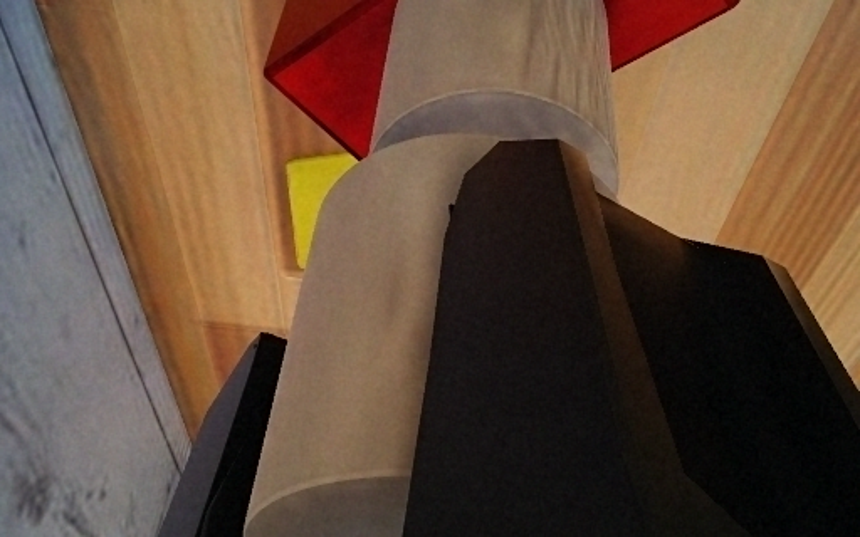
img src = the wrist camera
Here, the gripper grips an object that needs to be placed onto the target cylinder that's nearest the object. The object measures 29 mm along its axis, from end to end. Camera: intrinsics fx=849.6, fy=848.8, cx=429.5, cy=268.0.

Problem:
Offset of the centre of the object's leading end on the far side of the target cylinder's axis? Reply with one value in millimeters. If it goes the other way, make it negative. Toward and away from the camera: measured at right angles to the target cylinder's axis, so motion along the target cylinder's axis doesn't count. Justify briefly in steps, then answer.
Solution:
Leading end at [472, 248], target cylinder at [490, 192]
Gap along the axis ≈ 16.7 mm
Pushed straight on, it lands at [479, 124]
Its miss has a component of 67.1 px nearer to the camera
Scale that way ≈ 6.79 px/mm
Offset = 67.1 / 6.79 = 9.9 mm
Answer: -9.9
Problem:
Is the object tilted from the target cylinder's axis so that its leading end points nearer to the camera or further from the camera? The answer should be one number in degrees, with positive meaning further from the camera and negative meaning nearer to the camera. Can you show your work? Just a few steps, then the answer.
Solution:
If it were straight, the object would be seen about 50° from end-on
It's seen about 49° from end-on
Its rear end leans 50 - 49 = 1° nearer to the camera, so its leading end points further from the camera
Answer: 1
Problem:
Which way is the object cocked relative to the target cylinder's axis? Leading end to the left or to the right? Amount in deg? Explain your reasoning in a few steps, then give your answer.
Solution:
Leading end at [472, 248]
10 mm back along its center line: [465, 339]
If it were straight, that would be at [466, 340]
The difference has a component of 1.0 px to the left
At about 12.09 px/mm, that's 1.0 / 12.09 = 0.1 mm
Its rear end leans asin(0.1 / 10) = 1° that way, so its leading end points to the right
Answer: Right, 1°
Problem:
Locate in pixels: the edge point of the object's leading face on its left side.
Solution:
[317, 239]
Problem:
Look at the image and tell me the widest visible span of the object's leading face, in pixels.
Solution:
317 px
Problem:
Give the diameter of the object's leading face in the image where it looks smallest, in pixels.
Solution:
209 px
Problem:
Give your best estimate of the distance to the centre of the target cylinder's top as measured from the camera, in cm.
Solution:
9.5 cm
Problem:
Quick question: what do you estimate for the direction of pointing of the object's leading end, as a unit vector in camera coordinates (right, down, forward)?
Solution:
[0.09, -0.77, 0.64]
